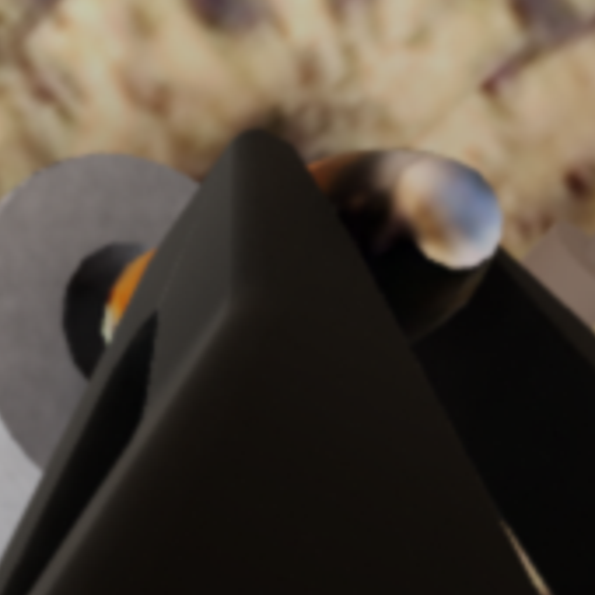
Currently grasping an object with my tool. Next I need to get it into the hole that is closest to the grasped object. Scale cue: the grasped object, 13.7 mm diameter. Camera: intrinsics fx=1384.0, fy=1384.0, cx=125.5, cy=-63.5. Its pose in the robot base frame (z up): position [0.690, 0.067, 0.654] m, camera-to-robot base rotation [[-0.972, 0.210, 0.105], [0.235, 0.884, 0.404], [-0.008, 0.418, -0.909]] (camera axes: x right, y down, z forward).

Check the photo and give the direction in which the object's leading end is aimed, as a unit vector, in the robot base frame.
[0.46, 0.61, -0.64]

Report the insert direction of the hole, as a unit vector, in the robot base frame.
[0.63, 0.61, -0.48]

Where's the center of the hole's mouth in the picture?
[138, 324]

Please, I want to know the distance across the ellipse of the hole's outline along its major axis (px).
175

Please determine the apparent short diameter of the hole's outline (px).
141

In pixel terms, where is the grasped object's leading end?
[176, 327]

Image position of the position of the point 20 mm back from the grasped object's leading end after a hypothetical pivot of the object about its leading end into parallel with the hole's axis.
[310, 258]

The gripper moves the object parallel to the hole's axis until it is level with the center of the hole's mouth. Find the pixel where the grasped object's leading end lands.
[145, 343]

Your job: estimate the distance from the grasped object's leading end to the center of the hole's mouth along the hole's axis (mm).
5.5

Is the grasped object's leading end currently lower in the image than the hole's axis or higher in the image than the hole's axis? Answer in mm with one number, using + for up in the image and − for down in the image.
-1.7

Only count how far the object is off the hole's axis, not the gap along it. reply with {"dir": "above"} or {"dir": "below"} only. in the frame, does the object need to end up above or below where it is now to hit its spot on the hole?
{"dir": "above"}

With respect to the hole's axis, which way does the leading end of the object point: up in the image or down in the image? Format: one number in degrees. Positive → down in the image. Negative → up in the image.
-2.1

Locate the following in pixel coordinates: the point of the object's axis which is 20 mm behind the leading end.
[267, 293]

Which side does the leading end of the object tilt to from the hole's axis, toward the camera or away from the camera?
Away

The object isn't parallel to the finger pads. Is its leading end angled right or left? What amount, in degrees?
0.9 deg right

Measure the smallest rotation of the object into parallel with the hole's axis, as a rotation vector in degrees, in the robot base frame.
[5, -11, -6]

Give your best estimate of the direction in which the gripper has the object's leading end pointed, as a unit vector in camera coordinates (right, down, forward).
[-0.30, 0.37, 0.88]
